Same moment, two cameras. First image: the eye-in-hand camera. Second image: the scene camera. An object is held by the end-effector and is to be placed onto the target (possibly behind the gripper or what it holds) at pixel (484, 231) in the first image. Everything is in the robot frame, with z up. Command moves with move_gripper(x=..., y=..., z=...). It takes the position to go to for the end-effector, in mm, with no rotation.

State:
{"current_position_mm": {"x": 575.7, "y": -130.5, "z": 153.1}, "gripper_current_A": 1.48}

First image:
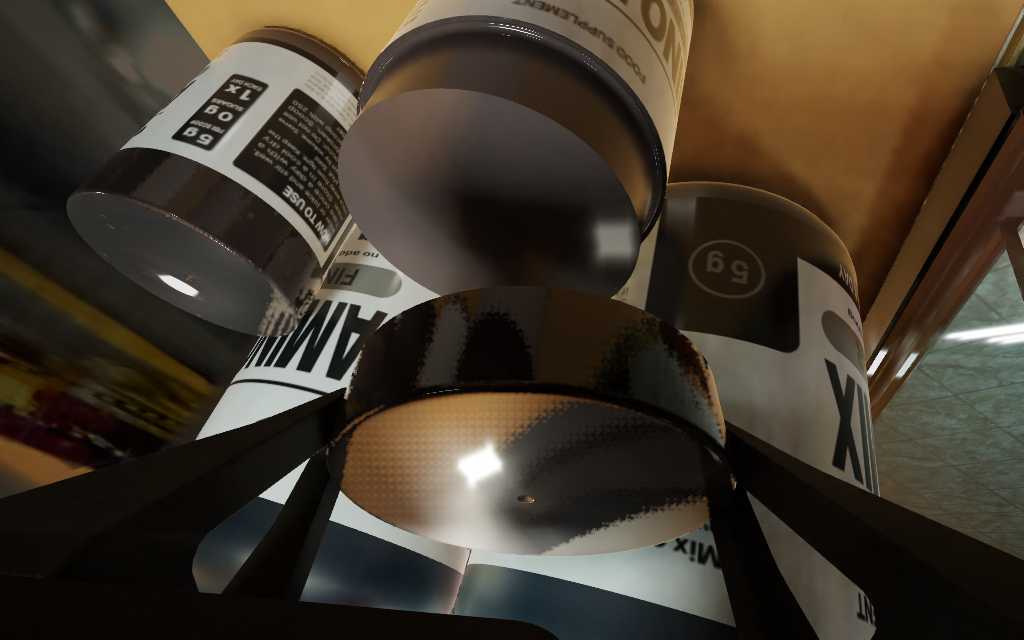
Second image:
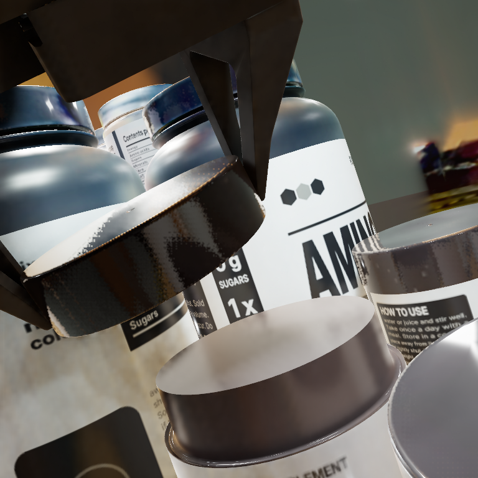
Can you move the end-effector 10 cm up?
move_gripper(x=575.7, y=-130.5, z=253.1)
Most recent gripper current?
1.48 A
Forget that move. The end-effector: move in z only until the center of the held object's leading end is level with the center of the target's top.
move_gripper(x=575.7, y=-130.5, z=115.6)
